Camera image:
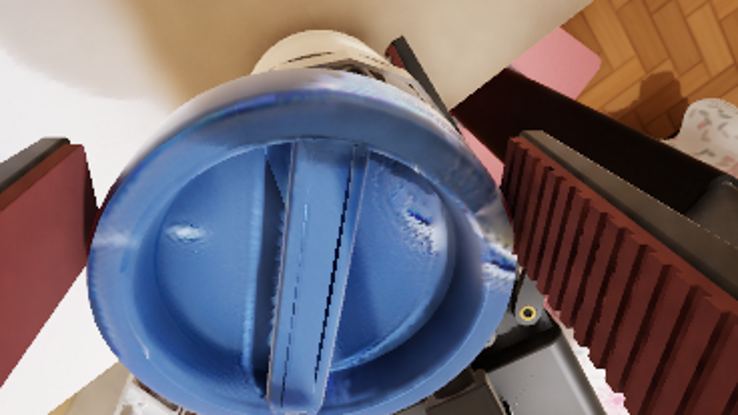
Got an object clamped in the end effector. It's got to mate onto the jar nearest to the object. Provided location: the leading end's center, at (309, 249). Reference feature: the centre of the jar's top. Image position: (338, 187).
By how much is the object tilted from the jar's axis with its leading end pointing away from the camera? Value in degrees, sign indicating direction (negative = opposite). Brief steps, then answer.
Leading end at (309, 249)
10 mm back along its center line: (310, 277)
If it were straight, that would be at (310, 275)
The difference has a component of 2.3 px farther from the camera
At about 3.78 px/mm, that's 2.3 / 3.78 = 0.6 mm
Its back end leans asin(0.6 / 10) = 3° that way, so its leading end points closer to the camera
Answer: -3

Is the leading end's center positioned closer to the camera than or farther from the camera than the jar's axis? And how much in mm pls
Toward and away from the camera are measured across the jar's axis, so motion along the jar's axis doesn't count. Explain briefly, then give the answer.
Leading end at (309, 249), jar at (338, 187)
Gap along the axis ≈ 34.9 mm
Pushed straight on, it lands at (305, 185)
Its miss has a component of 5.4 px closer to the camera
Scale that way ≈ 2.95 px/mm
Offset = 5.4 / 2.95 = 1.8 mm
Answer: 1.8 mm closer

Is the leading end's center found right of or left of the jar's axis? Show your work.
Leading end at (309, 249), jar at (338, 187)
Gap along the axis ≈ 34.9 mm
Pushed straight on, it lands at (305, 185)
Its miss has a component of 32.4 px left
Scale that way ≈ 3.28 px/mm
Offset = 32.4 / 3.28 = 9.9 mm
Answer: left
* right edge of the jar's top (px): (462, 170)
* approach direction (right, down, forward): [-0.09, -0.42, 0.90]
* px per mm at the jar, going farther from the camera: 2.9
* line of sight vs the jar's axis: 26°
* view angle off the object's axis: 37°
